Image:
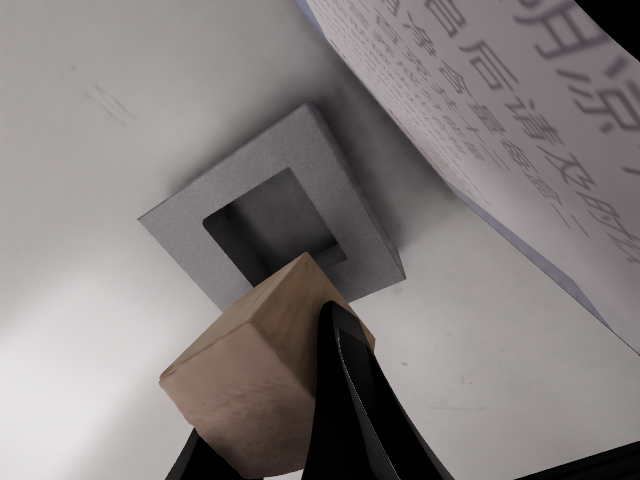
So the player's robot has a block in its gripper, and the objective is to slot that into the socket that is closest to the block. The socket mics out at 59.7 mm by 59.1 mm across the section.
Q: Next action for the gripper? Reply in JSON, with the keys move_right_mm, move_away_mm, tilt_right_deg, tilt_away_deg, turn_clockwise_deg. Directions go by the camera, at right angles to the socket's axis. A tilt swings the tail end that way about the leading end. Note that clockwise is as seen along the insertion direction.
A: {"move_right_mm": -27.1, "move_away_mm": -31.3, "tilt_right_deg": 11, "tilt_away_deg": 4, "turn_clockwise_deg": 9}

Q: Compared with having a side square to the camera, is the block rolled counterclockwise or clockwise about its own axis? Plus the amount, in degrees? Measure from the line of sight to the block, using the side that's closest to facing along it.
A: Clockwise, 25°

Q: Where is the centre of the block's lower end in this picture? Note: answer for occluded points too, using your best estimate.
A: [300, 319]

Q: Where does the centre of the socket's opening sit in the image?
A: [274, 240]

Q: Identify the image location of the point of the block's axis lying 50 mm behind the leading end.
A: [259, 393]

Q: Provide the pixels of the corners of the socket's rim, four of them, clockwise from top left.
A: [199, 221], [288, 165], [348, 258], [263, 298]

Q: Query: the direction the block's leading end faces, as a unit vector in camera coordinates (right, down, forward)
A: [0.26, -0.32, 0.91]

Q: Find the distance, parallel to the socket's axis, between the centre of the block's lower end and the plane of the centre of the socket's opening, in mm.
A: 19 mm

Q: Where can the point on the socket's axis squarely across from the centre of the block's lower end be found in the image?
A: [265, 258]

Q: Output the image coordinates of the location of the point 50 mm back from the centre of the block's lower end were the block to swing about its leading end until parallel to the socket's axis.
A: [281, 408]

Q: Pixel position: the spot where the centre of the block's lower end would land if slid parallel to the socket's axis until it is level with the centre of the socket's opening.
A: [305, 297]
